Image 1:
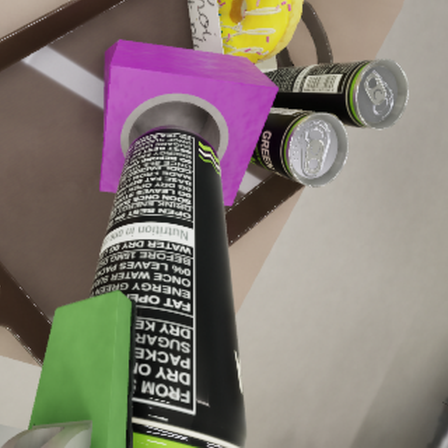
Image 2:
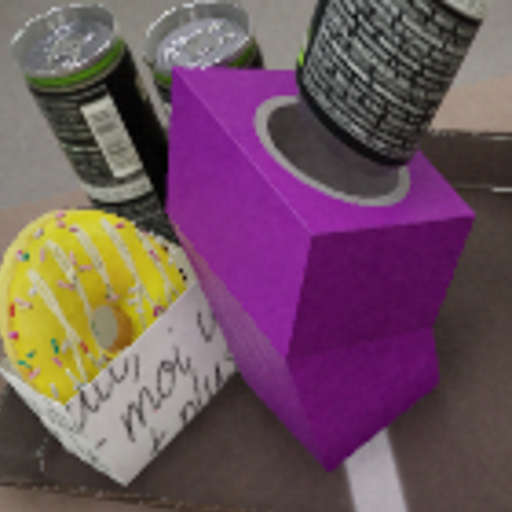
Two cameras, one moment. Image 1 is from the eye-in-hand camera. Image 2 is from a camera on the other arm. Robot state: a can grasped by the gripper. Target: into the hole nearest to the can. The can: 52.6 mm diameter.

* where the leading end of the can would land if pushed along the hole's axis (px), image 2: [342, 151]
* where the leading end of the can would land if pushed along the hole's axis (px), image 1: [171, 146]
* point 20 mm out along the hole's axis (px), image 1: [177, 163]
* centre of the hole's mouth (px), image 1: [174, 142]
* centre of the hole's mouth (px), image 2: [335, 150]
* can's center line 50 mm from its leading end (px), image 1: [166, 230]

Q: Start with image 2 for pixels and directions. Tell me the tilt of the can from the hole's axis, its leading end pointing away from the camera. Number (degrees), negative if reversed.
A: -2
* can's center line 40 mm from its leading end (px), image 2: [393, 26]
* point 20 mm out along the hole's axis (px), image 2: [347, 94]
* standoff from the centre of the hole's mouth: 5.8 mm
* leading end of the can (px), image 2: [346, 135]

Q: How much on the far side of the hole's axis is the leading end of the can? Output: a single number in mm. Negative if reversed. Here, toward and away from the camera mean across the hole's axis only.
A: 1.8
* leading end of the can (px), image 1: [172, 152]

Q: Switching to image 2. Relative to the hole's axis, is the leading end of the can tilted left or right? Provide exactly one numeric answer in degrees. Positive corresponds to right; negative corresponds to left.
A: -11

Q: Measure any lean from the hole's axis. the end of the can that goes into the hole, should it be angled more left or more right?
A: right

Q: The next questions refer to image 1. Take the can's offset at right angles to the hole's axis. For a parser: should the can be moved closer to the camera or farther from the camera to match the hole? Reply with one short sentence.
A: It should be moved closer to the camera.

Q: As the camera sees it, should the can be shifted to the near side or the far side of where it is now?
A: the near side
